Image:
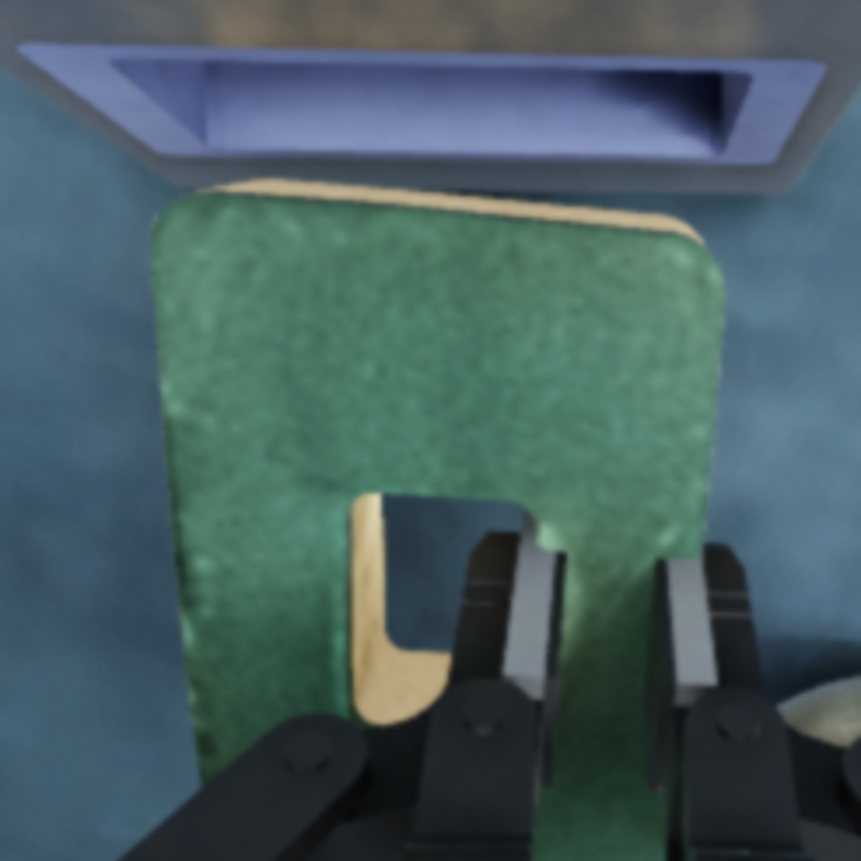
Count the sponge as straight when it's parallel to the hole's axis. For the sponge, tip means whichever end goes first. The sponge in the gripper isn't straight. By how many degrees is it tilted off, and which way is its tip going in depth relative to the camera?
18°, tip toward the camera
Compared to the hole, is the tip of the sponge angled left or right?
Right.
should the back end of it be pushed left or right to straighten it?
right
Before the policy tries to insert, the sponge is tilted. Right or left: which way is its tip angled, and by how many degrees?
Right, 2 degrees
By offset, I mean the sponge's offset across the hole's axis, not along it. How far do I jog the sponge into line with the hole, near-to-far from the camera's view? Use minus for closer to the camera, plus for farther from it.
-3.4 mm
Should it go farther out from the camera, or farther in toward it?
Farther in toward the camera, 3.4 mm.
